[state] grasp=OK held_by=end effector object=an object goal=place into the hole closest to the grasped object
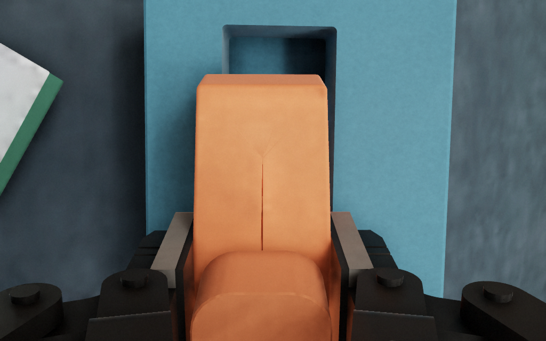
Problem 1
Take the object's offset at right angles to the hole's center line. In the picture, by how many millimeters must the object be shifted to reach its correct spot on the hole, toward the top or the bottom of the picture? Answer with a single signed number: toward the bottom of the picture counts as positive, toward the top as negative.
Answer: -12.9 mm

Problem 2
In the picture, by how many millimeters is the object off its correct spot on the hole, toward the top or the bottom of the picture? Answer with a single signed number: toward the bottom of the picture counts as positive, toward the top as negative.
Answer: +12.9 mm

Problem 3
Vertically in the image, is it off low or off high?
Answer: Low

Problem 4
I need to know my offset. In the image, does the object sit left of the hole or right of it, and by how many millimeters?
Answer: Left of it, 4.5 mm

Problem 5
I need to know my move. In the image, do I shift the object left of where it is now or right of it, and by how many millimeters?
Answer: Right of it, 4.5 mm

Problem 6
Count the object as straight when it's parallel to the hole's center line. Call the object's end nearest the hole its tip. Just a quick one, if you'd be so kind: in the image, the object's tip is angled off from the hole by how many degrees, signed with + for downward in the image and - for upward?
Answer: -11°

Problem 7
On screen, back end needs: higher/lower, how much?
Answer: Higher, 11°
